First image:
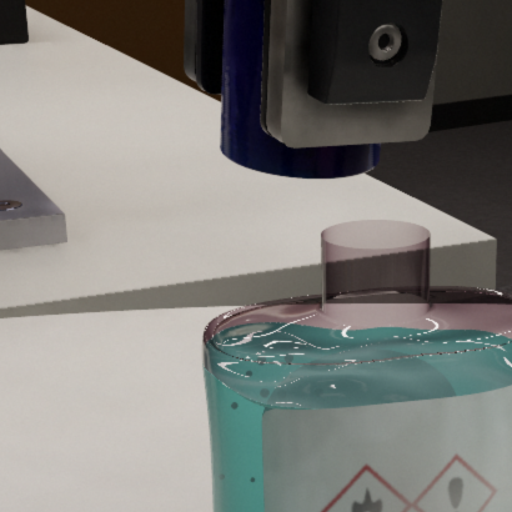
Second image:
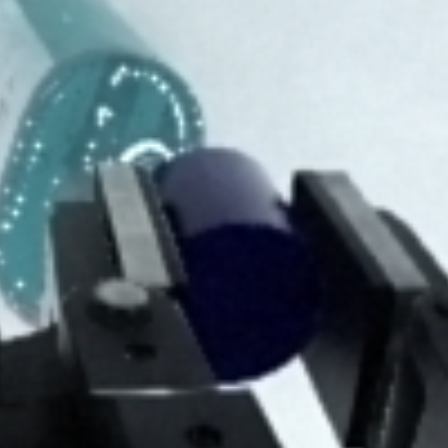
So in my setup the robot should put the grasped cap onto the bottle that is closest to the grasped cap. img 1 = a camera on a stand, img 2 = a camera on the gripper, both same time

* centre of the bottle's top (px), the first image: [377, 306]
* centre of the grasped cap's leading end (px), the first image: [299, 154]
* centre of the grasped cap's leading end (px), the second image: [205, 217]
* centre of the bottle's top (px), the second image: [101, 208]
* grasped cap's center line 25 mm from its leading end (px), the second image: [234, 302]
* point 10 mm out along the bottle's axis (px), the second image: [114, 233]
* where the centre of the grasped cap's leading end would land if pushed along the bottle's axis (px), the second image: [170, 170]
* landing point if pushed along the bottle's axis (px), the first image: [303, 293]
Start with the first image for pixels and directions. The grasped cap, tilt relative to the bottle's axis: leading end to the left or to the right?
left
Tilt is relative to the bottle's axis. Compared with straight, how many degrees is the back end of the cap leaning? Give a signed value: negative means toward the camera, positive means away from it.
-5°
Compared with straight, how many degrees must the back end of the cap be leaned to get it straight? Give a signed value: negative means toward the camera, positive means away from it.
+5°
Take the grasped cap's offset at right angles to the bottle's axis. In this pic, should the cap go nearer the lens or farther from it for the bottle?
Nearer
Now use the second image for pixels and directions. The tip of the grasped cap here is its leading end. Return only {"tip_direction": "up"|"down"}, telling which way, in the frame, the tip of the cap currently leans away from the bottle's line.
{"tip_direction": "up"}
